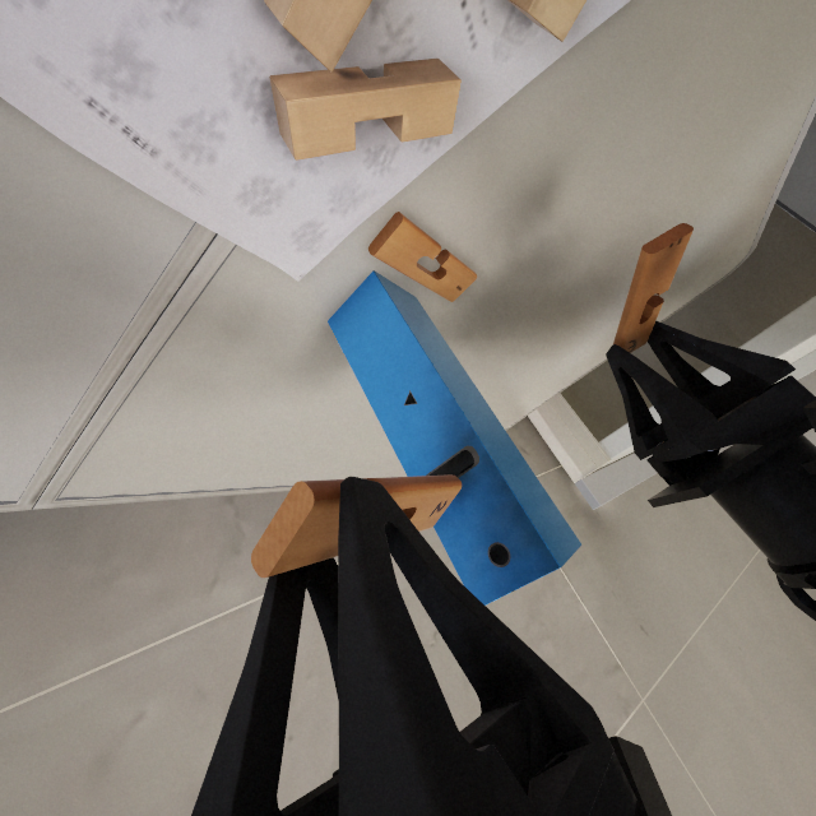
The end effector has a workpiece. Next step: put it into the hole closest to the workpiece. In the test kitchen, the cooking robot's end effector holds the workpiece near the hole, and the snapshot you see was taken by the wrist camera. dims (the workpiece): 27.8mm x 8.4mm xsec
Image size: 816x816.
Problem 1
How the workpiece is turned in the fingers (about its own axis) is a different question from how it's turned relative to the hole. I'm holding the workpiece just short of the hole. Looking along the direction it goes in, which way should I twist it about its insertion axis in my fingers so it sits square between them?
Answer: Clockwise
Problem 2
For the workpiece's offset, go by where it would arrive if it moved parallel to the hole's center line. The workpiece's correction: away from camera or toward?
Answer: Away from the camera.
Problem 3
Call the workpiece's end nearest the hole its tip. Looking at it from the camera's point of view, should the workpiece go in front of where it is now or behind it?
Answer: behind
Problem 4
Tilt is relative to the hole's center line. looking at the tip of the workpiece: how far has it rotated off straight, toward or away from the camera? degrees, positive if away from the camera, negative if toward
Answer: +3°
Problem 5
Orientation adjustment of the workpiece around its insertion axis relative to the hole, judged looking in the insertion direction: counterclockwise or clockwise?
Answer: clockwise
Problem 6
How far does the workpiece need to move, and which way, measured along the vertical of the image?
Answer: 14 mm toward the top
